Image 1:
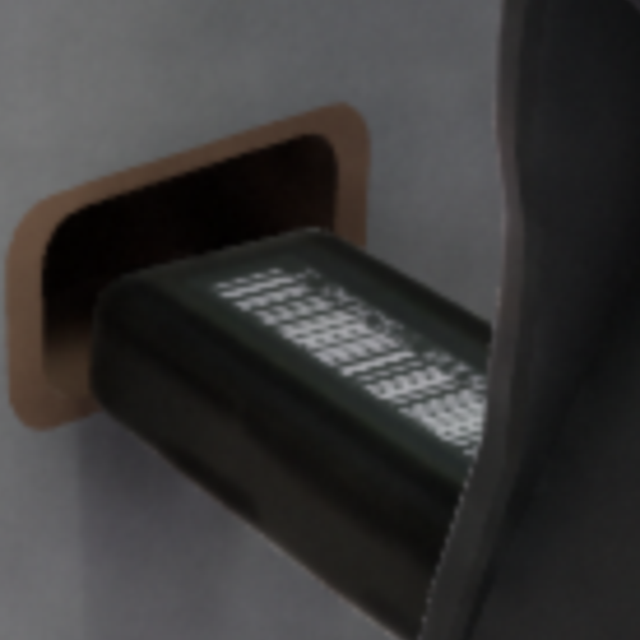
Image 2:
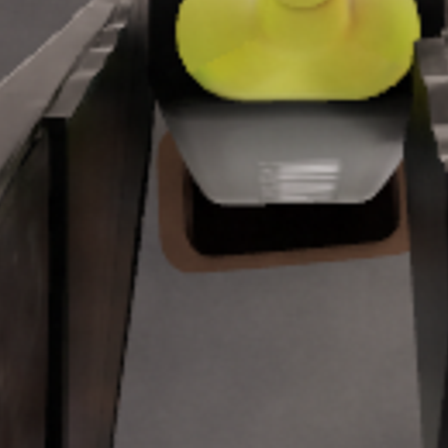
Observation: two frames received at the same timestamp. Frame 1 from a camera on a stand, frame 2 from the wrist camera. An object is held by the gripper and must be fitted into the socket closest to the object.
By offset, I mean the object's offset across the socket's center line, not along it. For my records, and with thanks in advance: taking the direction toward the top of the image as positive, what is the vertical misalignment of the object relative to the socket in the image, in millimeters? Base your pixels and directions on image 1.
-2.8 mm
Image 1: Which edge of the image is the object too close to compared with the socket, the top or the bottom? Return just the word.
bottom
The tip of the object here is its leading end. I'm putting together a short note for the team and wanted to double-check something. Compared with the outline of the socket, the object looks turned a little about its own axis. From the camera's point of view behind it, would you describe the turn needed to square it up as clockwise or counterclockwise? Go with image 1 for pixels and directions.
Counterclockwise
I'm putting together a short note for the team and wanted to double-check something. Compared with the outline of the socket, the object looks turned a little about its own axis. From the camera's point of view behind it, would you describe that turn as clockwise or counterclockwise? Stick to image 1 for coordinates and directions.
Clockwise
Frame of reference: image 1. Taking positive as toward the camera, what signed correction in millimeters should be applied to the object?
+1.9 mm
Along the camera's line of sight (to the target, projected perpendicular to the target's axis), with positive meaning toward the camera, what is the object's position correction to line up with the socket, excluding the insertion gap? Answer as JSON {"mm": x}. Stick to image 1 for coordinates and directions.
{"mm": 1.9}
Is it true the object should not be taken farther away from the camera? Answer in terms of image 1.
Yes
